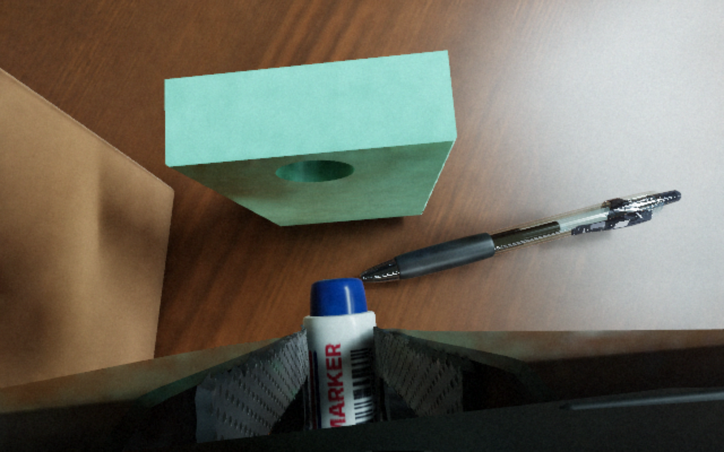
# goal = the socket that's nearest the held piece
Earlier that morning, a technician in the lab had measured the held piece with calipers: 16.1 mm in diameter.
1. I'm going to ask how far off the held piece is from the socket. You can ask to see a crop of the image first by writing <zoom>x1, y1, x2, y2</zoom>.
<zoom>140, 92, 500, 452</zoom>
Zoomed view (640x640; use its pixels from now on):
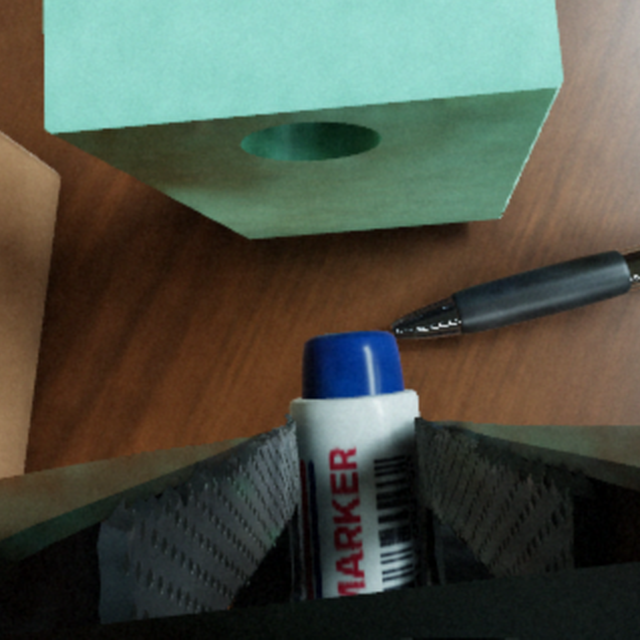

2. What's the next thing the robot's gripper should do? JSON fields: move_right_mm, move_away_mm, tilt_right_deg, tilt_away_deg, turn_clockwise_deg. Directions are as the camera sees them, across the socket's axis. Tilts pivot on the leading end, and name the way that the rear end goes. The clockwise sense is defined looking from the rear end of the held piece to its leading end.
{"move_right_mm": -3.3, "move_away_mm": 2.1, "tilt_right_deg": 0, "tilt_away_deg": 1, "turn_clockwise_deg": 0}
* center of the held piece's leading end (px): (348, 332)
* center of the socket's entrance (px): (312, 143)
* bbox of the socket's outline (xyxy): [240, 121, 381, 160]
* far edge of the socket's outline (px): (314, 160)
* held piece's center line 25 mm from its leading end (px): (363, 537)
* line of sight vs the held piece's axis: 88°
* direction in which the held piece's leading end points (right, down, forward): [-0.08, -0.99, 0.15]
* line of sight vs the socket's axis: 74°
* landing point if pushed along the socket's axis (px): (336, 137)
